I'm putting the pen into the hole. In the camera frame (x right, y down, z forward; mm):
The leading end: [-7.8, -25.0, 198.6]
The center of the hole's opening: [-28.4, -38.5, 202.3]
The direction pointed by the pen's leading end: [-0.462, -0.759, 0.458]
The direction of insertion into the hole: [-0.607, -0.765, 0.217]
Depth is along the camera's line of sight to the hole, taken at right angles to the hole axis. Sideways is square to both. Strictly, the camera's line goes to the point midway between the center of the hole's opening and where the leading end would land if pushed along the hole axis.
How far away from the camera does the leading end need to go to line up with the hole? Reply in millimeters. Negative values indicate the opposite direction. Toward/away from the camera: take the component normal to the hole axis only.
-1.8
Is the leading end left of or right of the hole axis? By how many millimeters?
7.7 mm right
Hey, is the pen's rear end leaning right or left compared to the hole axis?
left
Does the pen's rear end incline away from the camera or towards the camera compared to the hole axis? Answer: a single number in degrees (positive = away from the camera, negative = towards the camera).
-15
